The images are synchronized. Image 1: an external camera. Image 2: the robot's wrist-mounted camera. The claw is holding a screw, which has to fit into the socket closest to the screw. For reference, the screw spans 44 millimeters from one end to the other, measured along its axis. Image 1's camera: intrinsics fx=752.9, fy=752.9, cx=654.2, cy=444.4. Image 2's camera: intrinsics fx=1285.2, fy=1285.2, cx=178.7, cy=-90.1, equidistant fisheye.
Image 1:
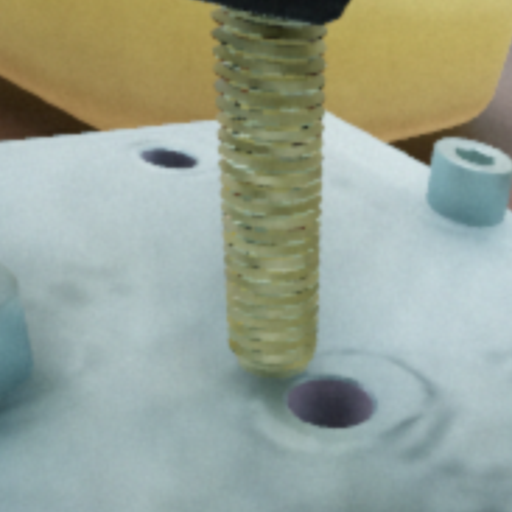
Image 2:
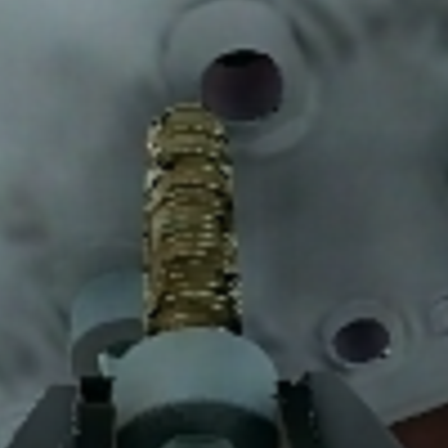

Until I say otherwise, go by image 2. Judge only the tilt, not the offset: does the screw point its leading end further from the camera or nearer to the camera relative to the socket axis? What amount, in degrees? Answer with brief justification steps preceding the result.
Leading end at (189, 128)
30 mm back along its center line: (195, 335)
If it were straight, that would be at (199, 325)
The difference has a component of 10.0 px further from the camera
At about 9.66 px/mm, that's 10.0 / 9.66 = 1.0 mm
Its back end leans asin(1.0 / 30) = 2° that way, so its leading end points nearer to the camera
Final answer: nearer, 2 degrees
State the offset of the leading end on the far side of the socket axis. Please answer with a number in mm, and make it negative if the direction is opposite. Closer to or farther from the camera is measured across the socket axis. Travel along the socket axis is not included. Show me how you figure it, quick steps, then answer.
Image 2: leading end at (189, 128), socket at (242, 88)
Image 1: leading end at (276, 362), socket at (331, 400)
Let g be the gap along the axis, d the offset away from image 2's camera, and s the offset to the right in image 2
s ≈ -5.5 mm
In image 2 it looks 3.3 mm out along the axis: 0.49 g + 0.87 d + 0.04 s = 3.3
In image 1 it looks 3.2 mm out along the axis: 0.79 g - 0.3 d - 0.53 s = 3.2
Solving: g = 1.6 mm, d = 3.2 mm
Final answer: 3.2
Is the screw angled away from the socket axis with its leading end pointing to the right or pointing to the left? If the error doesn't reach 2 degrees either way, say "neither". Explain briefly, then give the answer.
Leading end at (189, 128)
30 mm back along its center line: (195, 335)
If it were straight, that would be at (199, 325)
The difference has a component of 4.8 px to the left
At about 12.84 px/mm, that's 4.8 / 12.84 = 0.4 mm
Its back end leans asin(0.4 / 30) = 1° that way, so its leading end points to the right
Final answer: neither
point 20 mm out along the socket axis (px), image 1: (349, 217)
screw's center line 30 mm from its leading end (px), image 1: (272, 42)
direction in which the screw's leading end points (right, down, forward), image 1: [-0.29, 0.75, 0.59]
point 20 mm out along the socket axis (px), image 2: (257, 204)
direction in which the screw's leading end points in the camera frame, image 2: [-0.01, -0.40, 0.92]
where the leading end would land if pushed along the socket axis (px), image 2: (188, 120)
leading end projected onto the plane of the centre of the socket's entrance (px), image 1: (275, 375)
